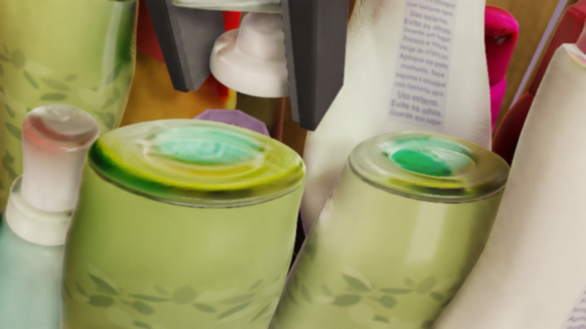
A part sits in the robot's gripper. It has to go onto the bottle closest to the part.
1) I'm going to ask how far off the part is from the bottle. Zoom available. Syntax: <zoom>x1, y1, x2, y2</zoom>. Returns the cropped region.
<zoom>110, 0, 360, 250</zoom>
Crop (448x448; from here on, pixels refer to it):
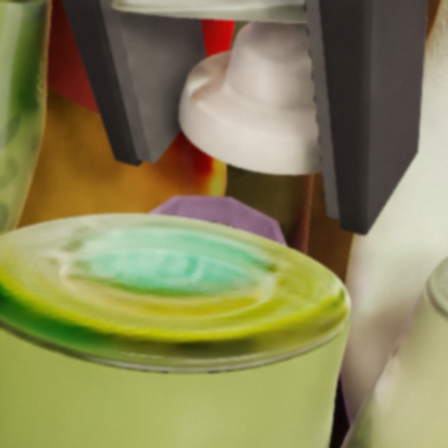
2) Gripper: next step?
Tilt the part's rear end 5° right, pivoting on its lower end. Shift the part 5.6 mm left and 1.0 mm towards the camera. Then guide it straight on.
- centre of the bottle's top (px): (216, 237)
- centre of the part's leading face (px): (272, 129)
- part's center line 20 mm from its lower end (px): (285, 17)
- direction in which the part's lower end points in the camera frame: [-0.12, 0.80, 0.59]
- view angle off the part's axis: 60°
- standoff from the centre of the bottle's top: 22.7 mm
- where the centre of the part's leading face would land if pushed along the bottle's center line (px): (248, 240)
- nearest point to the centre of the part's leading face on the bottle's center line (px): (238, 125)
